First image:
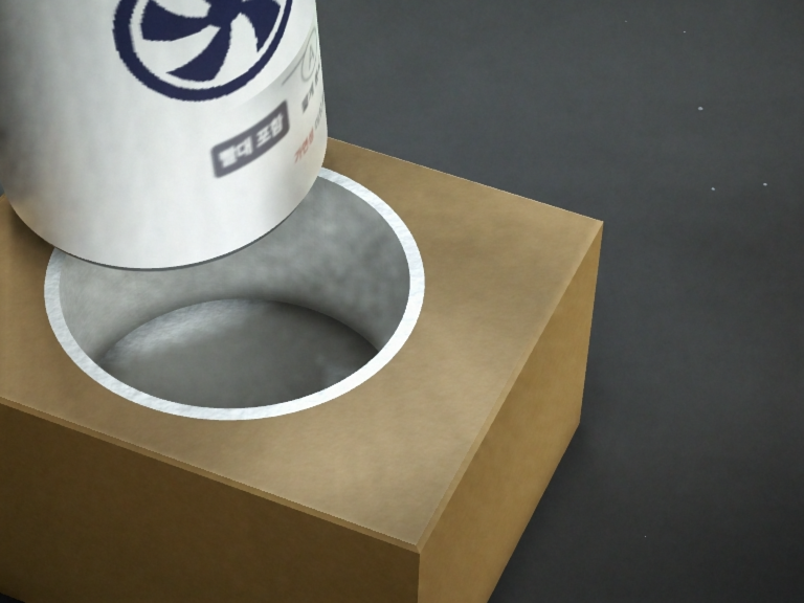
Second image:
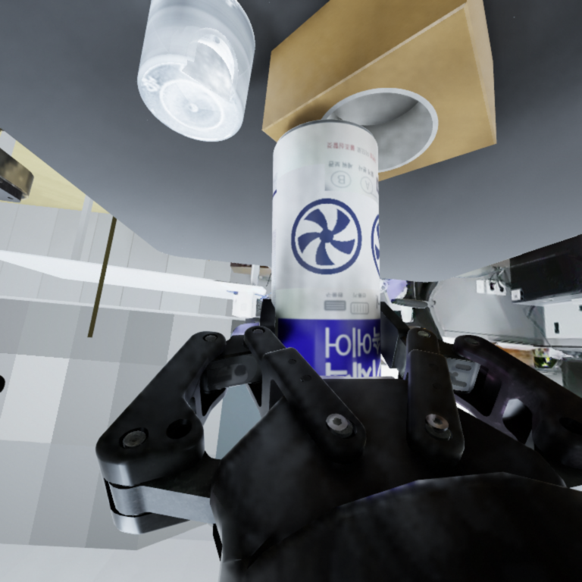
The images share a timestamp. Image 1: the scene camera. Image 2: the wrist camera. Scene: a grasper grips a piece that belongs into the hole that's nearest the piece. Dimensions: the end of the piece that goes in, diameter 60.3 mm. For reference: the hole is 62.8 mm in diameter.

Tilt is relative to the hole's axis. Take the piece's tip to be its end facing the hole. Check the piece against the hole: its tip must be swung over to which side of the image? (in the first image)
Left
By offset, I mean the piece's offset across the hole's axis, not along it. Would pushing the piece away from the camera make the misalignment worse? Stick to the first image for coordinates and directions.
Yes
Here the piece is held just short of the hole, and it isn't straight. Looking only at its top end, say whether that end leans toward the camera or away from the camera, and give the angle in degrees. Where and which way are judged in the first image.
Toward the camera, 6°
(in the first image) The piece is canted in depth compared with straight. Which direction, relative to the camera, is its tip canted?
Away from the camera
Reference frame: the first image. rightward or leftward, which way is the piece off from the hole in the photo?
leftward
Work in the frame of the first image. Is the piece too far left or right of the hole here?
left
